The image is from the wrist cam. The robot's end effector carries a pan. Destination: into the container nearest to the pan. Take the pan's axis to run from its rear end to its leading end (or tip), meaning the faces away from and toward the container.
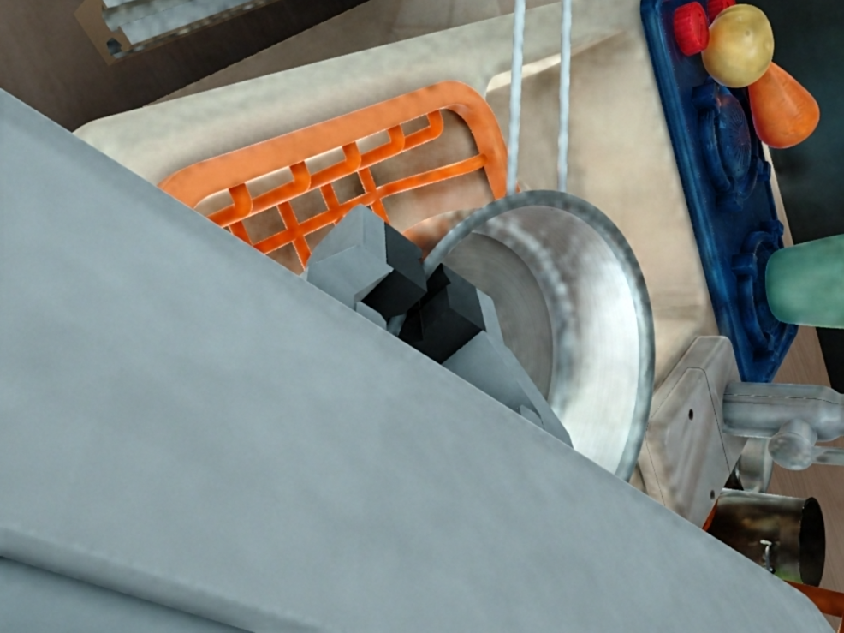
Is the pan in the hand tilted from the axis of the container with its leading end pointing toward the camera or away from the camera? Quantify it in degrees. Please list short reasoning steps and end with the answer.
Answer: Leading end at (456, 380)
10 mm back along its center line: (482, 388)
If it were straight, that would be at (485, 380)
The difference has a component of 1.5 px toward the camera
At about 2.58 px/mm, that's 1.5 / 2.58 = 0.6 mm
Its rear end leans asin(0.6 / 10) = 3° that way, so its leading end points away from the camera
So: away, 3°
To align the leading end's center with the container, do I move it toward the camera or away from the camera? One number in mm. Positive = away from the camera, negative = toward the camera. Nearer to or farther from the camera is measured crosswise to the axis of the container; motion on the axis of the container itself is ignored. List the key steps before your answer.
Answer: Leading end at (456, 380), container at (450, 383)
Gap along the axis ≈ 14.0 mm
Pushed straight in, it lands at (419, 378)
Its miss has a component of 31.2 px toward the camera
Scale that way ≈ 2.46 px/mm
Offset = 31.2 / 2.46 = 12.7 mm
So: 12.7
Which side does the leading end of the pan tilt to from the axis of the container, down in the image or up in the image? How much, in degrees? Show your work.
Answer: Leading end at (456, 380)
10 mm back along its center line: (482, 388)
If it were straight, that would be at (485, 380)
The difference has a component of 7.3 px down in the image
At about 3.98 px/mm, that's 7.3 / 3.98 = 1.8 mm
Its rear end leans asin(1.8 / 10) = 10° that way, so its leading end points up in the image
So: up, 10°
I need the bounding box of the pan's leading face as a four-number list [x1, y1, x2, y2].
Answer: [312, 216, 559, 541]
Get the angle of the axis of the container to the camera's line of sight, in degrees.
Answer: 46°
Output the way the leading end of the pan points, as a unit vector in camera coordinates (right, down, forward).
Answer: [-0.65, -0.12, 0.75]
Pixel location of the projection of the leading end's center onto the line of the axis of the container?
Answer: (487, 384)
